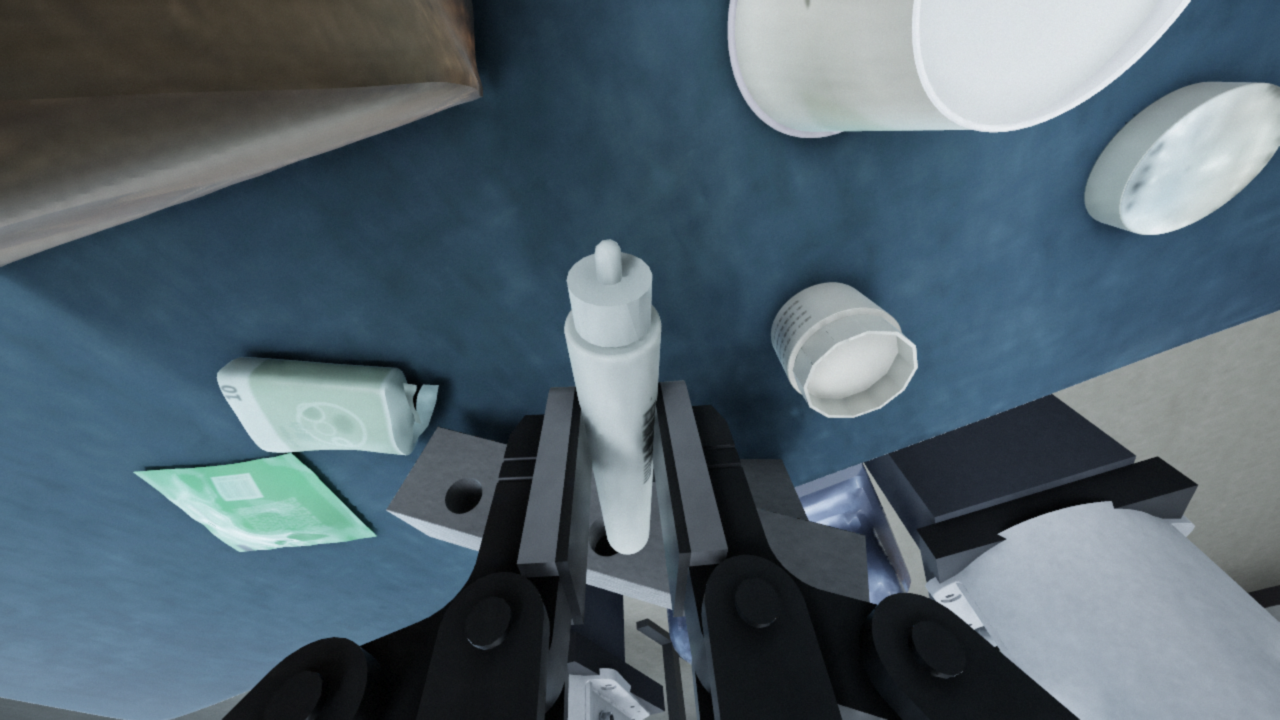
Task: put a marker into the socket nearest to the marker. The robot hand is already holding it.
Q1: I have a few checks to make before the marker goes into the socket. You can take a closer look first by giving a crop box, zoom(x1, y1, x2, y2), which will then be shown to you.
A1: zoom(520, 480, 680, 640)
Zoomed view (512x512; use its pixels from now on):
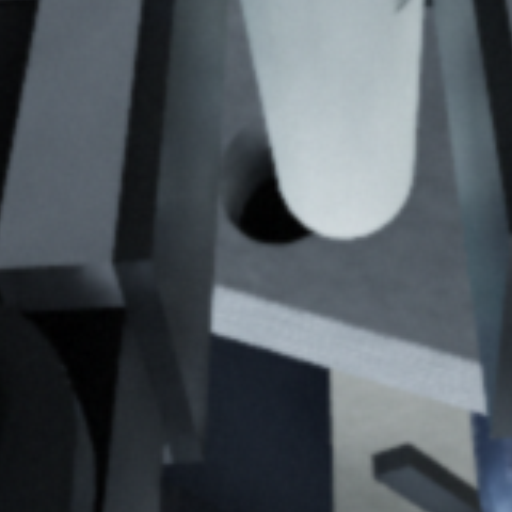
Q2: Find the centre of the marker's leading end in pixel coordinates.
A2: [345, 167]
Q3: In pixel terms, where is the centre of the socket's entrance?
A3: [279, 177]
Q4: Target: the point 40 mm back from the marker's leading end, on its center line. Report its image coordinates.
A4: [335, 26]
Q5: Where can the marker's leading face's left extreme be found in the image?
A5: [277, 167]
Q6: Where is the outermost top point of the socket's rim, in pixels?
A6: [282, 114]
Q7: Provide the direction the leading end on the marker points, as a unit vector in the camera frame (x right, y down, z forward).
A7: [0.00, 0.64, 0.77]
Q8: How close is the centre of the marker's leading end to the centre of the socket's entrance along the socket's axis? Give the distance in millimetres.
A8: Can't tell exactly from nearly end-on: about 21 to 41 mm. A side view would help.
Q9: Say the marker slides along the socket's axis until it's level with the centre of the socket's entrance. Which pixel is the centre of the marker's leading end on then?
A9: [352, 235]
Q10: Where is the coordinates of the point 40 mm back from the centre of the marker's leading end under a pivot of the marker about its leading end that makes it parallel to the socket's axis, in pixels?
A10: [334, 47]
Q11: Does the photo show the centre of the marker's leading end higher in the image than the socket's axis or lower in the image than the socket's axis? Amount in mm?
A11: Lower, 7.2 mm
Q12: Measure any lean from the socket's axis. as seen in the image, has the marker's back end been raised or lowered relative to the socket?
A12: it's been raised.
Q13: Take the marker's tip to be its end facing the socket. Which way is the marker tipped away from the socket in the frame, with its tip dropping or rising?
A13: dropping
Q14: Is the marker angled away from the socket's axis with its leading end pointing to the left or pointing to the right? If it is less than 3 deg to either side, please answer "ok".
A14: ok
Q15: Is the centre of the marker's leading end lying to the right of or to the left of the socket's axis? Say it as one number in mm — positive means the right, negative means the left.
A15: 10.0
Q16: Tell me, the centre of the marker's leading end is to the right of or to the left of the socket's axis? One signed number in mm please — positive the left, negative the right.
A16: -10.0
